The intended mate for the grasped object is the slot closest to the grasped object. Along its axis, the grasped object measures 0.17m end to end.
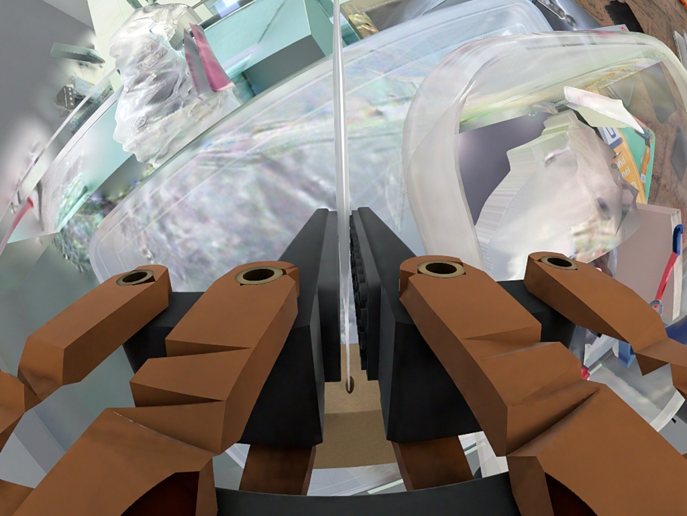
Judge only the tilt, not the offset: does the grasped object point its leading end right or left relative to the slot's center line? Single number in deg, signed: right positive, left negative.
-1.7
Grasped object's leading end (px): [349, 389]
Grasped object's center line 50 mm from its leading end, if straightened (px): [341, 271]
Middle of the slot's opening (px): [349, 384]
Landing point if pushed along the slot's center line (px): [349, 390]
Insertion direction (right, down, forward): [0.05, 0.91, 0.41]
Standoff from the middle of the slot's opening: 0.5 mm
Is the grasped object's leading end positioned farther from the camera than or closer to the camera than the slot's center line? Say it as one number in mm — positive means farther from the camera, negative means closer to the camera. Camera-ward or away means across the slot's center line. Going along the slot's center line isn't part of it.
-2.9
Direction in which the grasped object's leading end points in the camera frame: [0.03, 0.99, 0.11]
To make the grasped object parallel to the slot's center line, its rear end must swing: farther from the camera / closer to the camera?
Closer
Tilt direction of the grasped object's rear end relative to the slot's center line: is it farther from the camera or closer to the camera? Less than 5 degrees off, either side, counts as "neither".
Farther
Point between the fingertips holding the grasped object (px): [344, 239]
